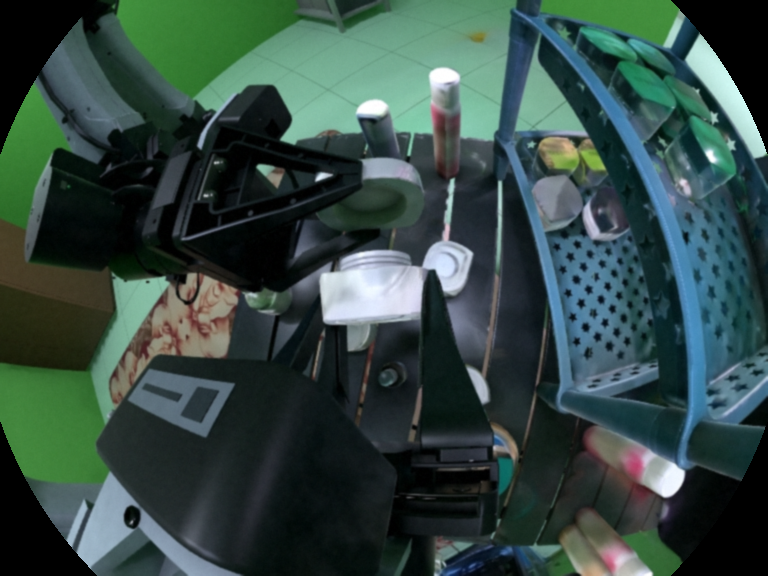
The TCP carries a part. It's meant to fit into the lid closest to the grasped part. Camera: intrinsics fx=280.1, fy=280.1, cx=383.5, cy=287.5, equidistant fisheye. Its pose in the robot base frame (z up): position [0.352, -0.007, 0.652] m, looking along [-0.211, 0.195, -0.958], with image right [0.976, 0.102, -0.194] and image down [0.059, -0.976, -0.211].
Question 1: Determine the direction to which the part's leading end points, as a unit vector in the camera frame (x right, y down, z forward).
[-0.08, -0.98, 0.18]

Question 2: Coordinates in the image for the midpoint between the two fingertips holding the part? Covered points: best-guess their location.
[377, 287]

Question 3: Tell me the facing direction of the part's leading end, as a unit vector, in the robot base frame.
[-0.18, 0.98, 0.05]

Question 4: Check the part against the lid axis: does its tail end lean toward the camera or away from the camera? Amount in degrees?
away, 5°

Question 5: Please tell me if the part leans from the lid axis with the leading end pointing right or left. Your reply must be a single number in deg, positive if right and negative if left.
0

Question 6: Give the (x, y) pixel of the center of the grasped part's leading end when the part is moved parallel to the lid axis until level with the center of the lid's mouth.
[371, 219]

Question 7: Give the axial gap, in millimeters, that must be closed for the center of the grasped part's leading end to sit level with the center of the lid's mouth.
24.5 mm

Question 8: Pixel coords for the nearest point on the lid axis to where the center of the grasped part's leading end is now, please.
[374, 252]

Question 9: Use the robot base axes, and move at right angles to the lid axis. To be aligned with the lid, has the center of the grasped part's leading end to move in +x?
yes

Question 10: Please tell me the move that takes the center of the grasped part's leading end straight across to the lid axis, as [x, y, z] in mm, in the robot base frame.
[2.0, 0.9, 11.1]

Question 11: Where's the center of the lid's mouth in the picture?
[370, 208]

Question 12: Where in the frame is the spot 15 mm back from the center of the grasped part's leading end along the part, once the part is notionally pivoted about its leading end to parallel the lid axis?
[377, 289]

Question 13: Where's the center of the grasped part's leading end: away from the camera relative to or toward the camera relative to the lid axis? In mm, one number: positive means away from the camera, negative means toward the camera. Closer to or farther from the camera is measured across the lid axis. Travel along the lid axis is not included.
11.3

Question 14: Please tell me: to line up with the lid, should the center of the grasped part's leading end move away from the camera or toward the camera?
toward

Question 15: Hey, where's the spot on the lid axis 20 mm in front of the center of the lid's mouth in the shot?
[373, 244]

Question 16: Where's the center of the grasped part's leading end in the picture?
[375, 261]

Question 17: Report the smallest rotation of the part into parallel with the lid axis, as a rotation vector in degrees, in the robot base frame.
[-5, -1, 1]

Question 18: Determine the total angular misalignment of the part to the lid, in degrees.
5°
